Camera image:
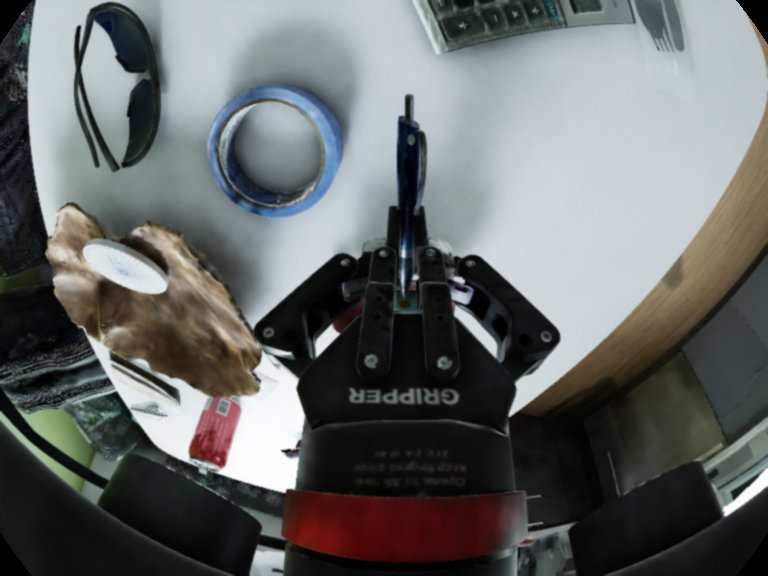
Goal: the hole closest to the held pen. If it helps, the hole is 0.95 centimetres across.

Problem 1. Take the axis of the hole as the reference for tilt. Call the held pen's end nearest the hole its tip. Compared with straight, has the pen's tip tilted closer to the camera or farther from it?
Farther from the camera.
